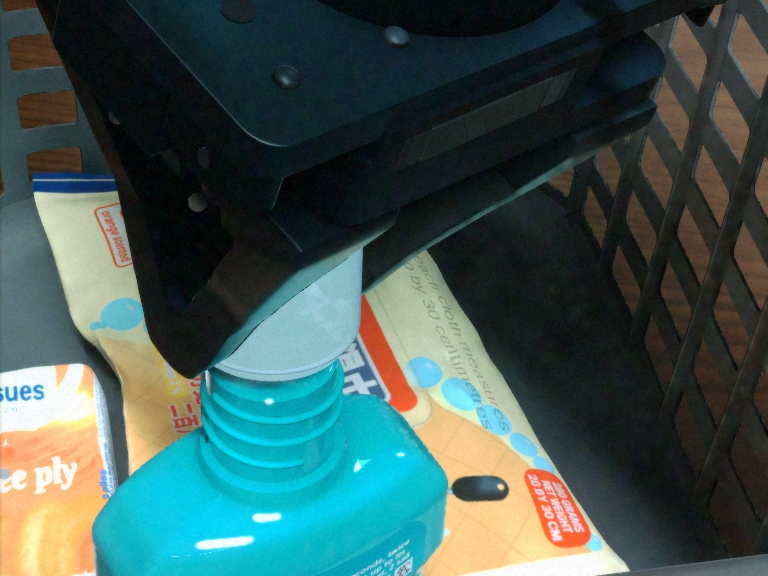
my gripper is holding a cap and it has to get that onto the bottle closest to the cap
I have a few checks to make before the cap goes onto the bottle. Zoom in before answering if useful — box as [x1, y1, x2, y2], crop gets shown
[140, 260, 370, 490]
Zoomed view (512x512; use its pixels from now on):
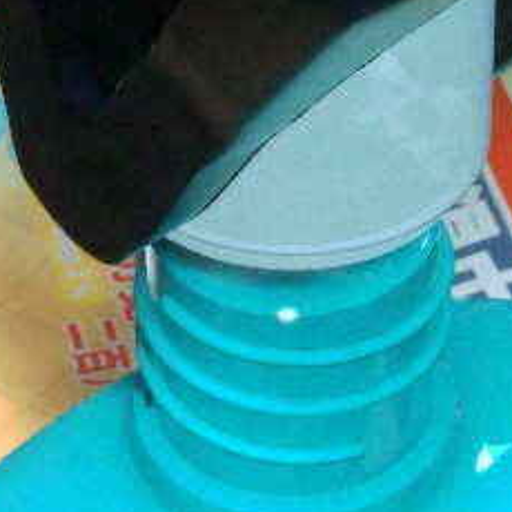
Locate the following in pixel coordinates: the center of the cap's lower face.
(289, 160)
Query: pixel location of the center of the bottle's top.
(293, 202)
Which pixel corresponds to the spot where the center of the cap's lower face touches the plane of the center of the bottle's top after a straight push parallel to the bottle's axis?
(290, 222)
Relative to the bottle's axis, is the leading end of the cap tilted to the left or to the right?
left
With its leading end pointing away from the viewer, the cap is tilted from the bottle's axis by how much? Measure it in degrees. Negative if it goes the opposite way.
-5
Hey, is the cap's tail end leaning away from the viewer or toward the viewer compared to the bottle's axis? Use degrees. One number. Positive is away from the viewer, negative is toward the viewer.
+5
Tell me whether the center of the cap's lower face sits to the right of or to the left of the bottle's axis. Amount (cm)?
0.03 cm left
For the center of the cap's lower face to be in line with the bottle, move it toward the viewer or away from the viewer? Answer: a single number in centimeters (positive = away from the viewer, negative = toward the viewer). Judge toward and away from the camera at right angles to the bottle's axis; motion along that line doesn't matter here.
+0.26
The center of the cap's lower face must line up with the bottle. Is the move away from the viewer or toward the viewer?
away
